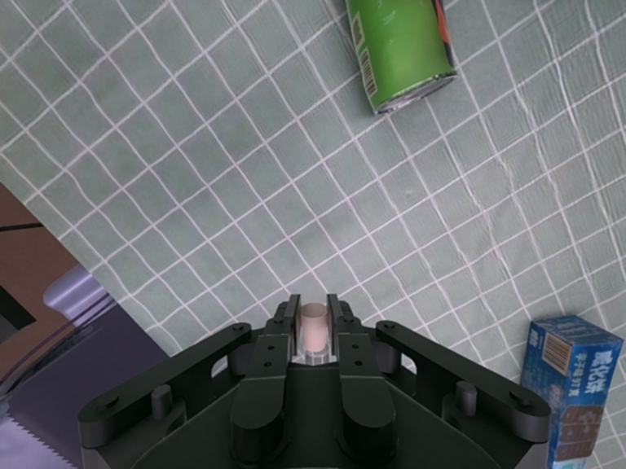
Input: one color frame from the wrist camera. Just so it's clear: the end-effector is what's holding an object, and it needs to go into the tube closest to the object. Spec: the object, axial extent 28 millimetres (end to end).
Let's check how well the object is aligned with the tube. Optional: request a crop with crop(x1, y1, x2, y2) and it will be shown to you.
crop(260, 310, 360, 410)
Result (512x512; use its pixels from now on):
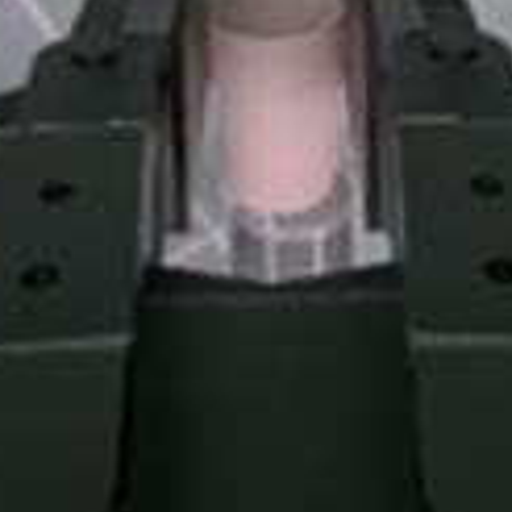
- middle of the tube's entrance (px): (292, 178)
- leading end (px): (279, 174)
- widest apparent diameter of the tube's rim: 124 px
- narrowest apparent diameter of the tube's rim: 91 px
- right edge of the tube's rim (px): (354, 177)
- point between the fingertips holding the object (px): (275, 8)
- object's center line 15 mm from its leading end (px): (277, 81)
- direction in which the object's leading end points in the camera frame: [0.02, 0.97, 0.25]
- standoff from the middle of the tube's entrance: 1 mm
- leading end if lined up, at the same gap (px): (292, 173)
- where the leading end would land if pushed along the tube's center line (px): (279, 180)

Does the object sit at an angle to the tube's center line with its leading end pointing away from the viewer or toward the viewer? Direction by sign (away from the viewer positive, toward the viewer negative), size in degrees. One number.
-1
